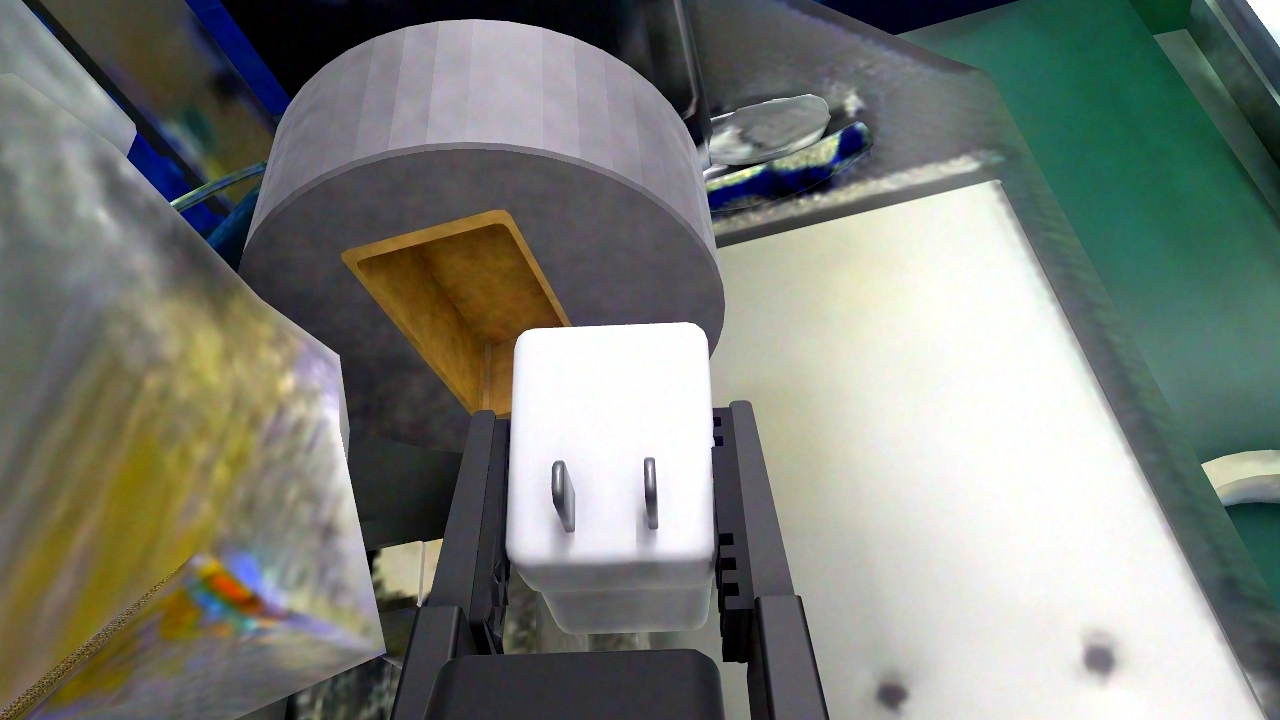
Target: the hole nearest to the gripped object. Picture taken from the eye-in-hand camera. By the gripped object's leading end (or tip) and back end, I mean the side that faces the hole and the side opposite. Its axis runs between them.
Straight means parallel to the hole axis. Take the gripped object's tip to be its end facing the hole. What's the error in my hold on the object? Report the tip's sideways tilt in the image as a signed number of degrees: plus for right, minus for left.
2°
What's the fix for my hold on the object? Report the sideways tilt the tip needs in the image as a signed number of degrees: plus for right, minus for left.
-2°
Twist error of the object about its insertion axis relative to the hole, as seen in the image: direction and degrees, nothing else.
clockwise 13°
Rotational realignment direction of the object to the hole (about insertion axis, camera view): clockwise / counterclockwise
counterclockwise
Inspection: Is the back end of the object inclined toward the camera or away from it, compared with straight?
The back end is inclined 11° away from the camera.
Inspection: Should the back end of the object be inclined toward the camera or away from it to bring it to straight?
The back end should be inclined 11° toward the camera.
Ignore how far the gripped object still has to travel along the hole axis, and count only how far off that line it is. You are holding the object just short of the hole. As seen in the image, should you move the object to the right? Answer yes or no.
No
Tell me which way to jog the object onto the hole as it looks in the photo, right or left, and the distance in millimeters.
Left, 27.8 millimeters
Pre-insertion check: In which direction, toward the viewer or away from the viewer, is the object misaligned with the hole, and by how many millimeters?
Toward the viewer, 15.6 mm
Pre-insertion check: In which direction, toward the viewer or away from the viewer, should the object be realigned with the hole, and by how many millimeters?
Away from the viewer, 15.6 mm
